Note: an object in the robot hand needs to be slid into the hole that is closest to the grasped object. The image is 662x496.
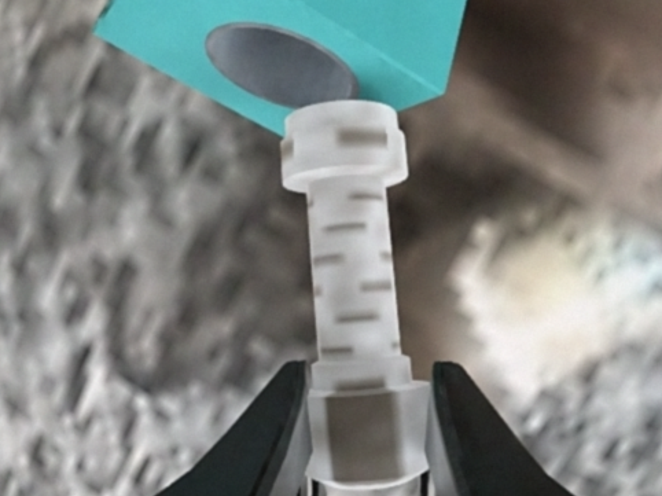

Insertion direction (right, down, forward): [0.25, -0.87, 0.44]
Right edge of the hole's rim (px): (350, 94)
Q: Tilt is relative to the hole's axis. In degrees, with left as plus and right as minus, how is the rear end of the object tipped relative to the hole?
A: -21°
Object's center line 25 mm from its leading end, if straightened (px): (292, 272)
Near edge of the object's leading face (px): (351, 96)
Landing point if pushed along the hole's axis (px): (349, 88)
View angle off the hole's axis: 63°
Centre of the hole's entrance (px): (280, 70)
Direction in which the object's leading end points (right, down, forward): [-0.09, -0.95, 0.31]
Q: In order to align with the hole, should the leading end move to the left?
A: Yes
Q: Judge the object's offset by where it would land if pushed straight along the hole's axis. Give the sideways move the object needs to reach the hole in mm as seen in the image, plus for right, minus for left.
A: -11.0 mm
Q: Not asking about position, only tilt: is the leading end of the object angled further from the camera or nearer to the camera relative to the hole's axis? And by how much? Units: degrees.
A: Nearer, 4°
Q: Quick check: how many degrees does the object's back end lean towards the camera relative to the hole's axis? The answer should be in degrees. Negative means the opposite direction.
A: -4
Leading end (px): (340, 116)
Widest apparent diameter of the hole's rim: 147 px
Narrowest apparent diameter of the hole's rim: 67 px
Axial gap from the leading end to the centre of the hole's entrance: 5.0 mm
